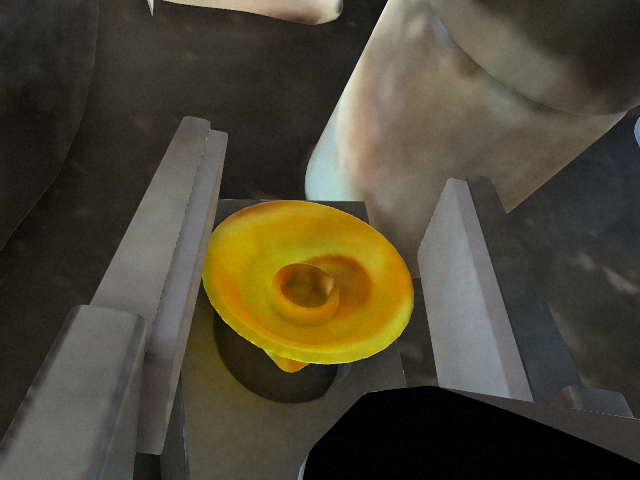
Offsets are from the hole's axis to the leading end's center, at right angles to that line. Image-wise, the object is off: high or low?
Low
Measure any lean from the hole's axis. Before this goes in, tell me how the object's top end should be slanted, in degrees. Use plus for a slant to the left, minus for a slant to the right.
-5°
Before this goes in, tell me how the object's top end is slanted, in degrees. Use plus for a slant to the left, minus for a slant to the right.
+5°
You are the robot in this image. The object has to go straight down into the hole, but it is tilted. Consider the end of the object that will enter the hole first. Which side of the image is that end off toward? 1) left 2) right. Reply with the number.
2
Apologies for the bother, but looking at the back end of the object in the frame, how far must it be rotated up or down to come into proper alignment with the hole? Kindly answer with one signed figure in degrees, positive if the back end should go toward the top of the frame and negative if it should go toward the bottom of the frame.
-18°
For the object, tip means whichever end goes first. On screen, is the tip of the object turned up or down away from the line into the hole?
down
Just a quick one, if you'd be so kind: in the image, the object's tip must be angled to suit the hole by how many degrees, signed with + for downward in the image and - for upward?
-18°
